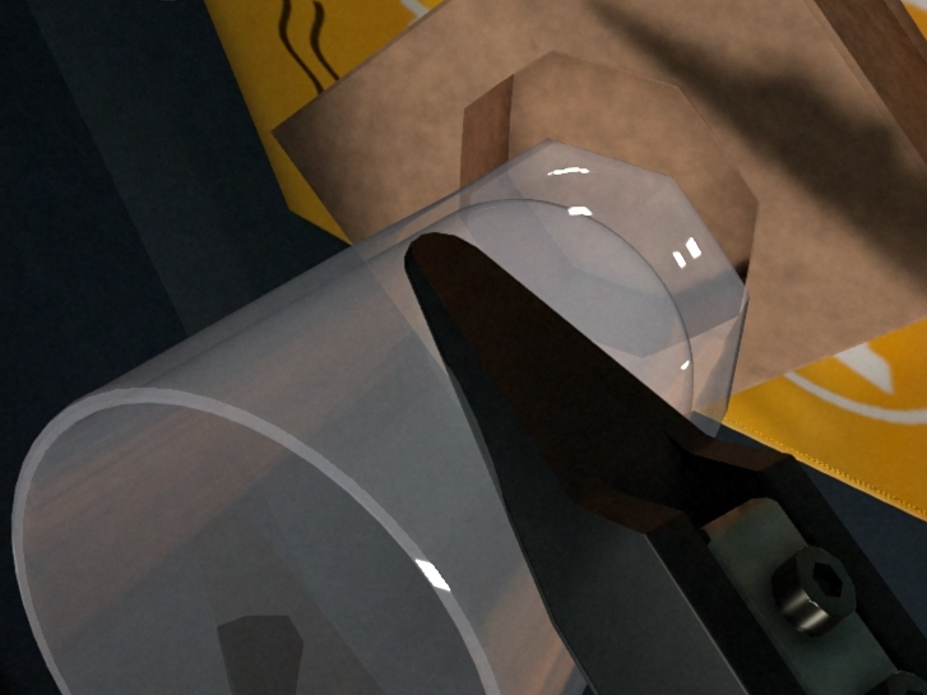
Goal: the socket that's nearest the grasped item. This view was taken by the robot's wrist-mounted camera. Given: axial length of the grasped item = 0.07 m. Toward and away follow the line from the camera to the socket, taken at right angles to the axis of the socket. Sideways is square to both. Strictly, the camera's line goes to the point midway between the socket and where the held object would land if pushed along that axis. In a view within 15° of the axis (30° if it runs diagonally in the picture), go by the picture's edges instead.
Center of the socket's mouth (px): (598,210)
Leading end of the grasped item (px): (598,290)
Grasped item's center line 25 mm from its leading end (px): (504,389)
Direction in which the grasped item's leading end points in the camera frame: [0.42, -0.30, 0.85]
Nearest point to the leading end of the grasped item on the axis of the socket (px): (560,251)
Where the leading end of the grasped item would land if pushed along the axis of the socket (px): (635,246)

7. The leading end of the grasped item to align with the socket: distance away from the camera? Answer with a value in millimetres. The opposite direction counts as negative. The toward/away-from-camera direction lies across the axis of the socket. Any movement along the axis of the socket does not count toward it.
-0.5

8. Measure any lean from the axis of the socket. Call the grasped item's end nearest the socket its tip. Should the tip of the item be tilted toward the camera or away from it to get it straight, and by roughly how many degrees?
Toward the camera, 4°
